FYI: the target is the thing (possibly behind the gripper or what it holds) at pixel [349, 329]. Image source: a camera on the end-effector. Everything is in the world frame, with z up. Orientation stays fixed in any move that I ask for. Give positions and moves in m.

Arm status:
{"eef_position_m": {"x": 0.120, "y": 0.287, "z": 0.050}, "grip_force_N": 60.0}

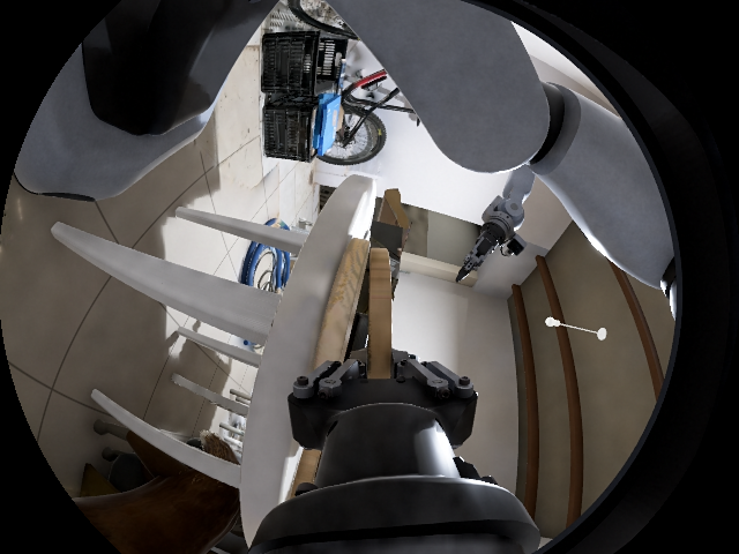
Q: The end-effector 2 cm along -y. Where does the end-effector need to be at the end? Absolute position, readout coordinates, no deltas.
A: {"x": 0.120, "y": 0.267, "z": 0.050}

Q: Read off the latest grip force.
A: 60.0 N
